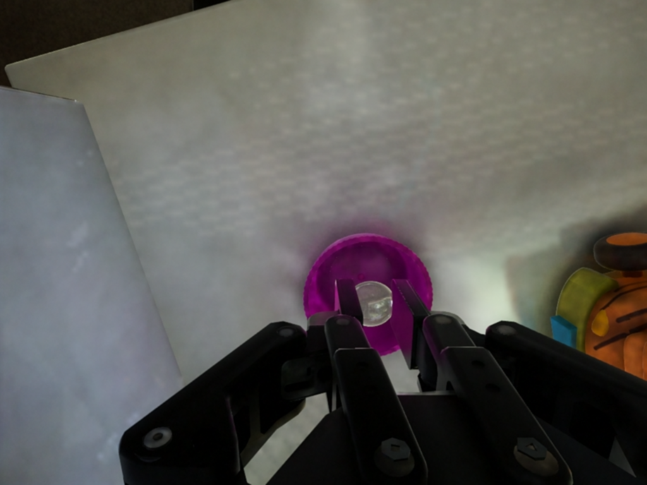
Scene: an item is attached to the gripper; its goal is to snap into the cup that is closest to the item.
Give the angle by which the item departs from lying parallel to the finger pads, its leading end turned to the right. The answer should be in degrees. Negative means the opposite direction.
0
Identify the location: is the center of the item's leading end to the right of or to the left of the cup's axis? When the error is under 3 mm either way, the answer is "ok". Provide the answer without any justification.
ok
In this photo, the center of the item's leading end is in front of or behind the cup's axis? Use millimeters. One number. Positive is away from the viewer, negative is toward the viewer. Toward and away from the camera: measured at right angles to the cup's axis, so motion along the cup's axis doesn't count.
-0.4
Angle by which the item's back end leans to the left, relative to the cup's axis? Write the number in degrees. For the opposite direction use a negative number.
-1
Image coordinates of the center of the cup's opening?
(368, 300)
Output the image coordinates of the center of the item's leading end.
(369, 301)
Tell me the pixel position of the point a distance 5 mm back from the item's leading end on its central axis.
(371, 306)
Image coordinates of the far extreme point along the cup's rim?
(385, 351)
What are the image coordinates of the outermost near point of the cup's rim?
(350, 244)
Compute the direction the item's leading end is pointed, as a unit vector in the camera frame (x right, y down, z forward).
[-0.04, -0.28, 0.96]
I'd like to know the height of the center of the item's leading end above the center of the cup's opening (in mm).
3.0
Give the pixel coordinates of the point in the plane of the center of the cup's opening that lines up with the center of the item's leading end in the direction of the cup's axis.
(369, 299)
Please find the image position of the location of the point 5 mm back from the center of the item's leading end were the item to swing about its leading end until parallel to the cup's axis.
(371, 305)
